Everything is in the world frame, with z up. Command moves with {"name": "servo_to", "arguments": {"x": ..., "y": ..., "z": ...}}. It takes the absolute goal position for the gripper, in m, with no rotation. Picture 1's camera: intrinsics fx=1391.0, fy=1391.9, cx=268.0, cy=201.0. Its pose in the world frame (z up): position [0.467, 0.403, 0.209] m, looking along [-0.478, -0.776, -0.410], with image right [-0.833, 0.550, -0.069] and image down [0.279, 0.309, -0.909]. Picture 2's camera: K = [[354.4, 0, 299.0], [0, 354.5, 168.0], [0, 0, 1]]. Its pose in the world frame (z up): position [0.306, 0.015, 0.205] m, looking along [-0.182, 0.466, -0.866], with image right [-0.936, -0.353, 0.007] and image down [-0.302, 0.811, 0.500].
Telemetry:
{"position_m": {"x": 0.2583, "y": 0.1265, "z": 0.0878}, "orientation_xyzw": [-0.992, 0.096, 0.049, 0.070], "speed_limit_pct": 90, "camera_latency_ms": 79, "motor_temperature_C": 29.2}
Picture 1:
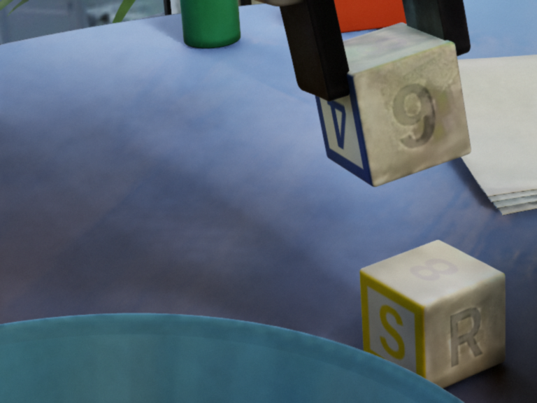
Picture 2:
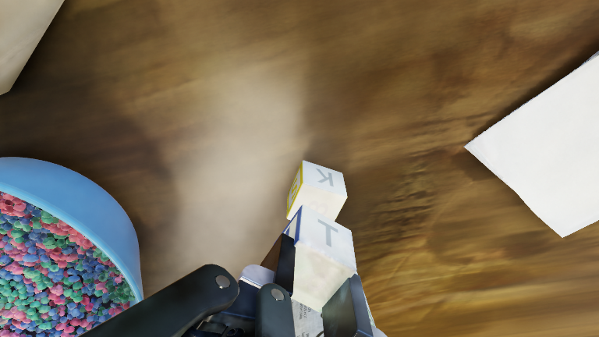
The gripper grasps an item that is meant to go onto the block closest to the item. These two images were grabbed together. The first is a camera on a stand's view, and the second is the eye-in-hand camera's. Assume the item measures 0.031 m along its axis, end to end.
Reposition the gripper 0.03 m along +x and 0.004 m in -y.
{"name": "servo_to", "arguments": {"x": 0.2883, "y": 0.1225, "z": 0.0878}}

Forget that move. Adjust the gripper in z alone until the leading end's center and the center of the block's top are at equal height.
{"name": "servo_to", "arguments": {"x": 0.2583, "y": 0.1265, "z": 0.0531}}
